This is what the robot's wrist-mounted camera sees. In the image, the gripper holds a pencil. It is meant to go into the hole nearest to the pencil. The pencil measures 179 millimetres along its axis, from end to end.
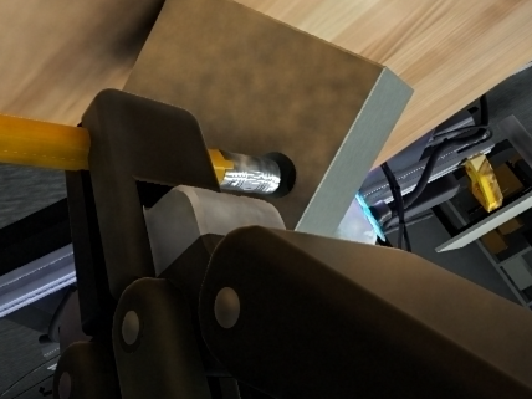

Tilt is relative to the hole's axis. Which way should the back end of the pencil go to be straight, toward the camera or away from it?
Toward the camera, by 19°.

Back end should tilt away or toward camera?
toward

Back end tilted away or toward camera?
away
